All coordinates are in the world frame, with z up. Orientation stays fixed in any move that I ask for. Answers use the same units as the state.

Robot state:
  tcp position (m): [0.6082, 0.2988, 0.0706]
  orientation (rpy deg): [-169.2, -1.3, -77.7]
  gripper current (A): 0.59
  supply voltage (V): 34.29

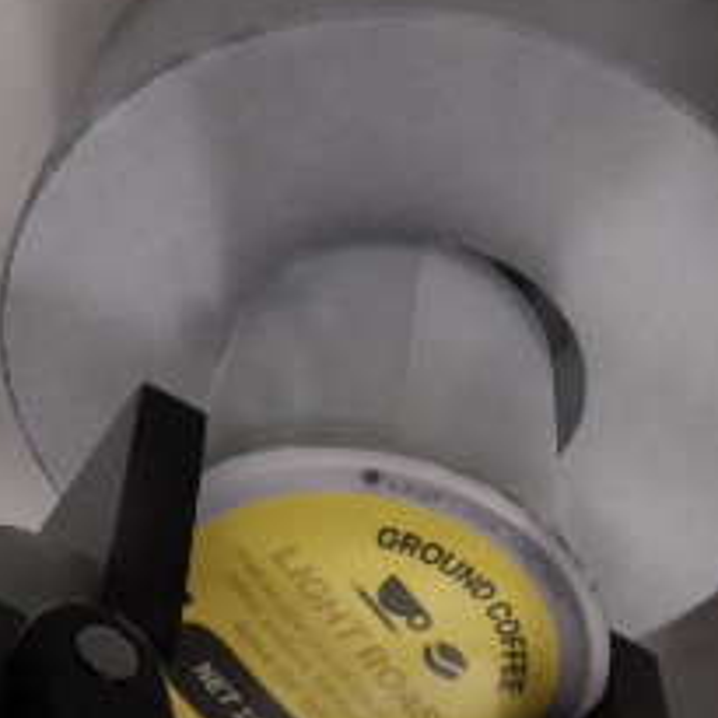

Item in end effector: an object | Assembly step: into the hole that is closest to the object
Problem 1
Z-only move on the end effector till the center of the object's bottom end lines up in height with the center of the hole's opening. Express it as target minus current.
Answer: [0.0000, 0.0000, -0.0006]
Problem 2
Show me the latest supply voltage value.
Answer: 34.29 V
